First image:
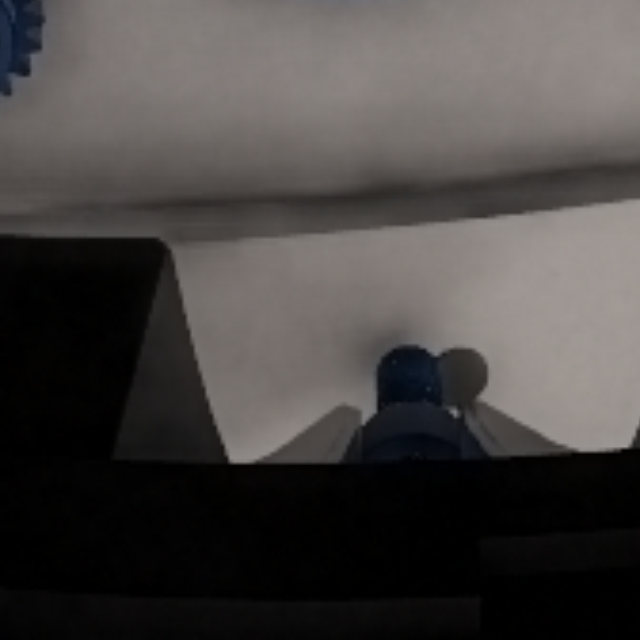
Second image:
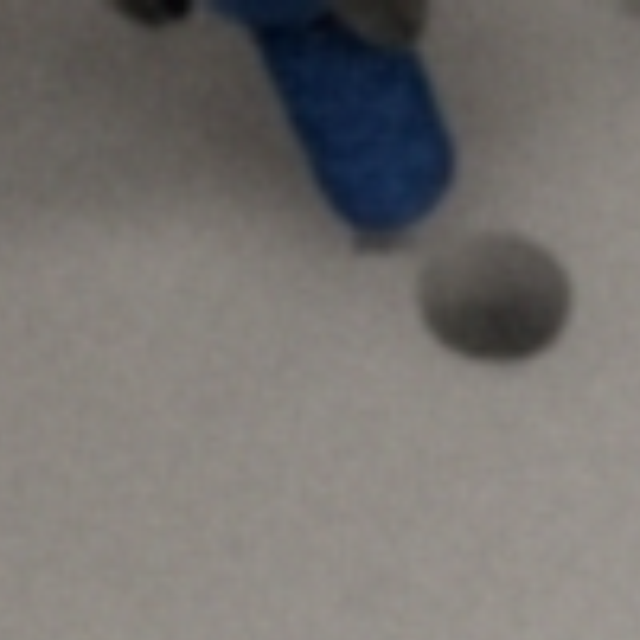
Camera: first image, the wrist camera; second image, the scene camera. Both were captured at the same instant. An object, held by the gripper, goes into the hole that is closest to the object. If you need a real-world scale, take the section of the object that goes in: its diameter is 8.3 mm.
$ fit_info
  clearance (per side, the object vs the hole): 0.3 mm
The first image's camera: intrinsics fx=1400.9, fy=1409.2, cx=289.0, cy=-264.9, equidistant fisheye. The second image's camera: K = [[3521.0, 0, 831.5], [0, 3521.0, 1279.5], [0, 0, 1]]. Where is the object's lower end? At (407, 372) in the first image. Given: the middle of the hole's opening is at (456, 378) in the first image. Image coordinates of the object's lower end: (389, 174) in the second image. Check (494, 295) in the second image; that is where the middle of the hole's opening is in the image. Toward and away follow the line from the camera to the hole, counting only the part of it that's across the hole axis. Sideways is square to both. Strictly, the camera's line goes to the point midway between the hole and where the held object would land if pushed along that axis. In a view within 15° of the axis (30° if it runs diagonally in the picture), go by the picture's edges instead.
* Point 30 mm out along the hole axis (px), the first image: (540, 484)
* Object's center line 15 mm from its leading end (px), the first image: (410, 426)
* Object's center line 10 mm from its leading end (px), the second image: (342, 61)
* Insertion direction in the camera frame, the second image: [-0.10, 0.30, 0.95]
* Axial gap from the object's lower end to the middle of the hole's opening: 3.5 mm
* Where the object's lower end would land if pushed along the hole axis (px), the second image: (390, 208)
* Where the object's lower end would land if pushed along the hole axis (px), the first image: (400, 361)
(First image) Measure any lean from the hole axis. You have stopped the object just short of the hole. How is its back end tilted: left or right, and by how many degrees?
Left, 13.0°
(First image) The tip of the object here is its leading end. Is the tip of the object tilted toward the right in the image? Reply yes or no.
yes
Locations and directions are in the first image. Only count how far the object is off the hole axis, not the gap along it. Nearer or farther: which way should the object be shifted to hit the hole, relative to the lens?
Farther
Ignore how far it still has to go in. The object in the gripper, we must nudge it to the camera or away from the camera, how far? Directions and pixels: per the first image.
Away from the camera, 7.2 mm.
